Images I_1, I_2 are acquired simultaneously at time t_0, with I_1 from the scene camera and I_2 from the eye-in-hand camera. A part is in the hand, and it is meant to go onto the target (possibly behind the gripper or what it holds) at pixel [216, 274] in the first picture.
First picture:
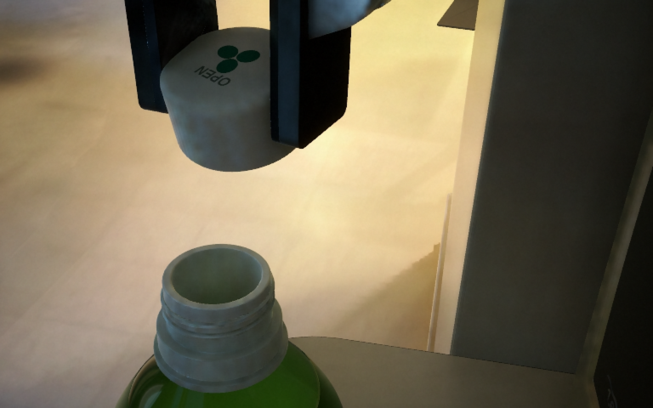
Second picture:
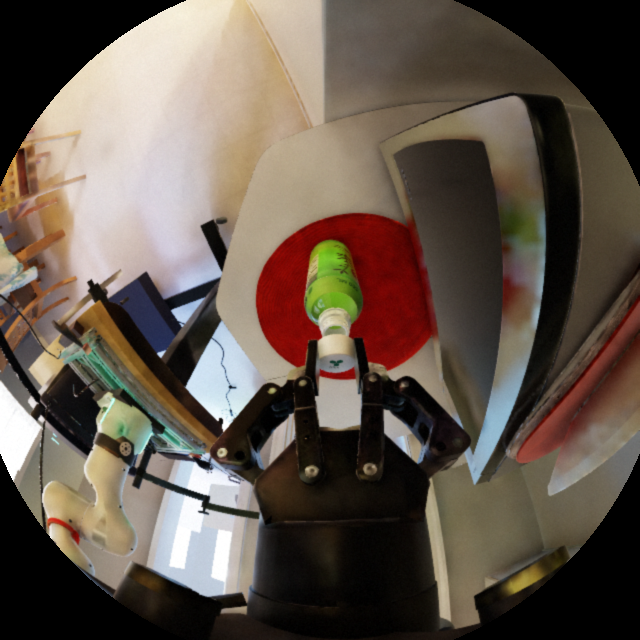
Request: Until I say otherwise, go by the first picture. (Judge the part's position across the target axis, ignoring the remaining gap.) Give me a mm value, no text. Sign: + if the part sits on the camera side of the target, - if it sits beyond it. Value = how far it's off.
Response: -12.3
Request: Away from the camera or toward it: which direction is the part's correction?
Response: Toward the camera.
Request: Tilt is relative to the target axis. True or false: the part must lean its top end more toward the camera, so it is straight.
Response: False
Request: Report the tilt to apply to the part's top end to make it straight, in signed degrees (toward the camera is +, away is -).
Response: -13°
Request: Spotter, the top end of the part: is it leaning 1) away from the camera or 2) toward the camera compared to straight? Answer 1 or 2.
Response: 2
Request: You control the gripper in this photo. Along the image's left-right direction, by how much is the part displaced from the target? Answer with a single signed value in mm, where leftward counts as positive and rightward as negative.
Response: -8.0 mm
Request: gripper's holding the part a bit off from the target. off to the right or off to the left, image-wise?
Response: to the right
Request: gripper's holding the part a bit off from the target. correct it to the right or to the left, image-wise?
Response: to the left
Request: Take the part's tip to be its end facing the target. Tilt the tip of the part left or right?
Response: Left
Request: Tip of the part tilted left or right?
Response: Right
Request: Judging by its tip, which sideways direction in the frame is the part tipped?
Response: Right
